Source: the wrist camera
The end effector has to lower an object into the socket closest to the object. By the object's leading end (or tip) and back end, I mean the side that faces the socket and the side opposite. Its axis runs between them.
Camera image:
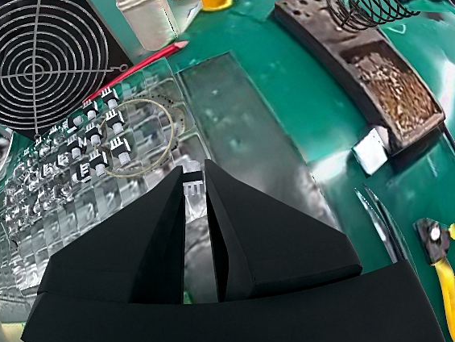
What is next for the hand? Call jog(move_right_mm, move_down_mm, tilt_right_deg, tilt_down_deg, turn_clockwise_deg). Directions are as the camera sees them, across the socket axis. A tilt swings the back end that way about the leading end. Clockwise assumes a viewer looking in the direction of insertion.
jog(1.1, 1.1, -1, 1, 0)
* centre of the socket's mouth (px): (203, 189)
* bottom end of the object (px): (196, 182)
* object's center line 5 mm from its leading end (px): (194, 179)
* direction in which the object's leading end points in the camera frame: [0.24, 0.29, 0.93]
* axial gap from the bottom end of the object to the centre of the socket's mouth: 10.5 mm
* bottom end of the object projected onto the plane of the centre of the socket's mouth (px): (201, 187)
